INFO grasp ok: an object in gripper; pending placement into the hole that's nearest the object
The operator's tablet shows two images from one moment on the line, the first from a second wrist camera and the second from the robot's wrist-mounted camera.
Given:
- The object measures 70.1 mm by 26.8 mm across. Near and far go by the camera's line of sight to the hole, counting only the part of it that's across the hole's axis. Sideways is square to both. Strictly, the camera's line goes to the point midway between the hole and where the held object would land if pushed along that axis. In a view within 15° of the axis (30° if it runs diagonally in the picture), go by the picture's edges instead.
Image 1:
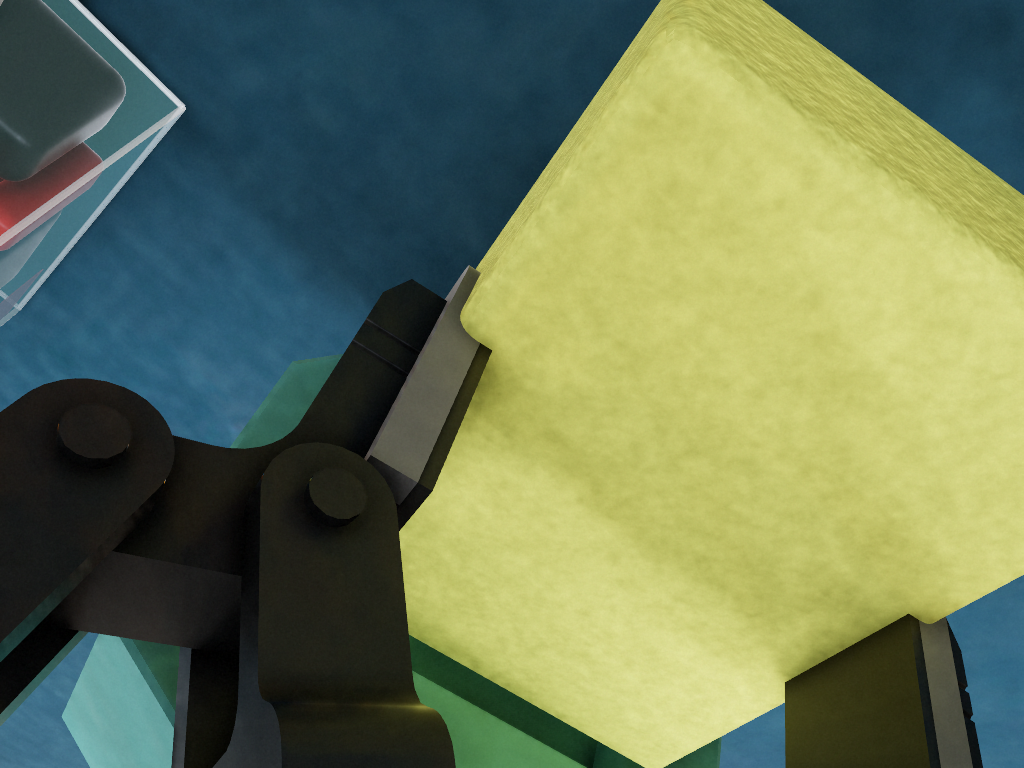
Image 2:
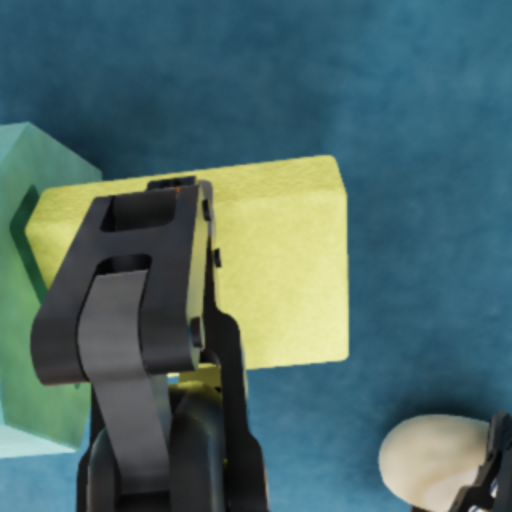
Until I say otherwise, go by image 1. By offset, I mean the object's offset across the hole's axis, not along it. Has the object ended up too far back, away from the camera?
Yes

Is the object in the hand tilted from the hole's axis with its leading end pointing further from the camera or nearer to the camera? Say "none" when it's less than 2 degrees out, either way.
none

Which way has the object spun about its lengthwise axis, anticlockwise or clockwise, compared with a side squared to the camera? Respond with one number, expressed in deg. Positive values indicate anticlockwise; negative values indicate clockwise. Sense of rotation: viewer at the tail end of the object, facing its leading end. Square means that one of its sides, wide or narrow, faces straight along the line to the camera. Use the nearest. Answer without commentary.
25
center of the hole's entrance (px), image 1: (481,620)
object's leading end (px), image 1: (496,612)
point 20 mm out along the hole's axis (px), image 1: (540,565)
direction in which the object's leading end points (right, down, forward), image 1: [-0.49, 0.59, 0.64]
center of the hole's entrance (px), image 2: (56,292)
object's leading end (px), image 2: (63,292)
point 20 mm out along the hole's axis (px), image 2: (112,286)
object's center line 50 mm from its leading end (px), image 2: (203,277)
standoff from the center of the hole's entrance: 1.6 mm
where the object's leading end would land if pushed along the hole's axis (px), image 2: (59,292)
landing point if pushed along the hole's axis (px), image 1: (491,616)

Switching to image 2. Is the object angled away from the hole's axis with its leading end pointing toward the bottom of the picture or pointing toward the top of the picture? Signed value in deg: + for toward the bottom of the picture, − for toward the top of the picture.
0
